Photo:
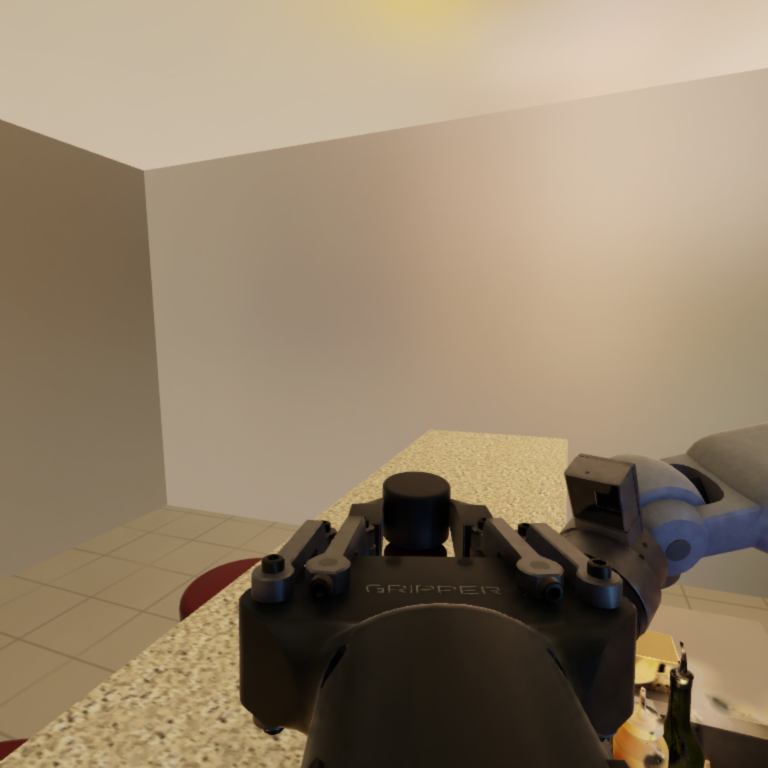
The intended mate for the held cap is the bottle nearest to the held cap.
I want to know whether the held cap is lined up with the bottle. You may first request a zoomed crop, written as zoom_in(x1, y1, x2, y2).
zoom_in(310, 440, 470, 600)
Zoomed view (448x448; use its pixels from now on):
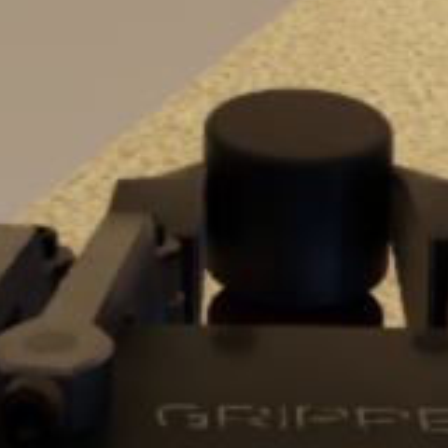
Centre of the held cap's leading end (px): [295, 256]
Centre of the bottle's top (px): [295, 308]
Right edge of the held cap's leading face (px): [389, 260]
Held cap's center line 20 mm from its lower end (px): [297, 144]
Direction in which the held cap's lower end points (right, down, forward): [-0.01, 0.98, 0.20]
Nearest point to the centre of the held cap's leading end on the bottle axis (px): [294, 289]
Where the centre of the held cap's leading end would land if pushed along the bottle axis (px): [295, 274]
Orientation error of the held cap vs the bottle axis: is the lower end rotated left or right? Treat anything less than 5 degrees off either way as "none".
none
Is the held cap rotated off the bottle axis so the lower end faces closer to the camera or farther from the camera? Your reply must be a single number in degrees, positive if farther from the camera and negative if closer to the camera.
5
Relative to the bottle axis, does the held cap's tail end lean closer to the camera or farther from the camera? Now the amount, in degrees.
Closer, 5 degrees
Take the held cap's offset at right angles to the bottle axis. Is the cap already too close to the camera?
No
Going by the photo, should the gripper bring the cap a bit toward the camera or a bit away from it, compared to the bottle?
A bit toward the camera, 12.1 mm.
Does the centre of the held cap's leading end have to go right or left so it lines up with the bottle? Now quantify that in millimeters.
Left, 0.1 mm
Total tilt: 5 degrees
